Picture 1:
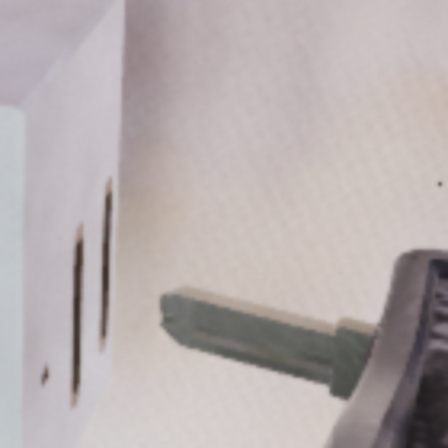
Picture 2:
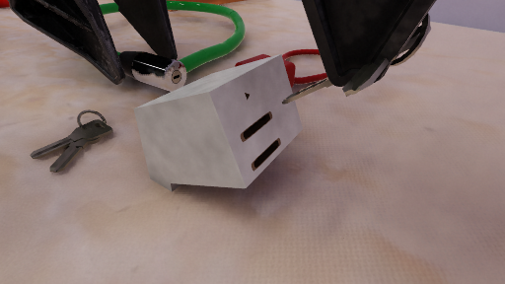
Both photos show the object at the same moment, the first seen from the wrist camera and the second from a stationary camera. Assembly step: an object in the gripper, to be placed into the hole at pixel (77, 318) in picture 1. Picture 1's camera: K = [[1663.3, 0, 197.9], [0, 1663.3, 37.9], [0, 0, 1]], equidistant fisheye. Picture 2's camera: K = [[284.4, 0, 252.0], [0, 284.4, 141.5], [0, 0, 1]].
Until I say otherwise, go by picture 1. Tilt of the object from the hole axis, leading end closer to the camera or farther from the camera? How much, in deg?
12° farther

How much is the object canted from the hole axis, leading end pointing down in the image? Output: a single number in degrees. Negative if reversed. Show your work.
Leading end at (162,309)
10 mm back along its center line: (256,334)
If it were straight, that would be at (263,324)
The difference has a component of 11.2 px down in the image
At about 10.38 px/mm, that's 11.2 / 10.38 = 1.1 mm
Its rear end leans asin(1.1 / 10) = 6° that way, so its leading end points up in the image
Answer: -6

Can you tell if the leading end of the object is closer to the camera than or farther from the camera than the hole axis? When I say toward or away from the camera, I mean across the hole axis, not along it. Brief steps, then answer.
Picture 1: leading end at (162,309), hole at (77,318)
Picture 2: leading end at (284,101), hole at (257,125)
Let g be the gap along the axis, d the offset away from picture 1's camera, and s the offset downward in picture 1
s ≈ -2.2 mm
In picture 1 it looks 8.0 mm out along the axis: 0.97 g + 0.22 d = 8.0
In picture 2 it looks -7.4 mm across the axis (down is positive): 0.99 d - 0.17 s = -7.4
Solving: g = 10.0 mm, d = -7.9 mm
Answer: Closer

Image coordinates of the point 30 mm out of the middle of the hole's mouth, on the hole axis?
(365,361)

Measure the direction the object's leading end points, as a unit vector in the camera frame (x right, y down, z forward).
[-0.90, -0.18, 0.39]

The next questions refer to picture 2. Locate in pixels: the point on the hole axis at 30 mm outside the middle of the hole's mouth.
(336,117)

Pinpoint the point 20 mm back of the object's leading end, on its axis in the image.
(334,78)

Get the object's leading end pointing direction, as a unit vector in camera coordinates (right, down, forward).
[-0.70, 0.25, 0.67]

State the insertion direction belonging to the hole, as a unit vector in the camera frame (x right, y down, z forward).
[-0.78, 0.05, 0.62]

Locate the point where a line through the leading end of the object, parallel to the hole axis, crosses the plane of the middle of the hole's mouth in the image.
(261,105)

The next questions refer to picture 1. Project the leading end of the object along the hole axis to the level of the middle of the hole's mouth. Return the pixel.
(62,294)

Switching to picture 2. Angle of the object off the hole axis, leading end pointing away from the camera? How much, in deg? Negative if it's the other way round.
+4

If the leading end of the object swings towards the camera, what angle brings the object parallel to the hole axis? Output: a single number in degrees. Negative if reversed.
+4
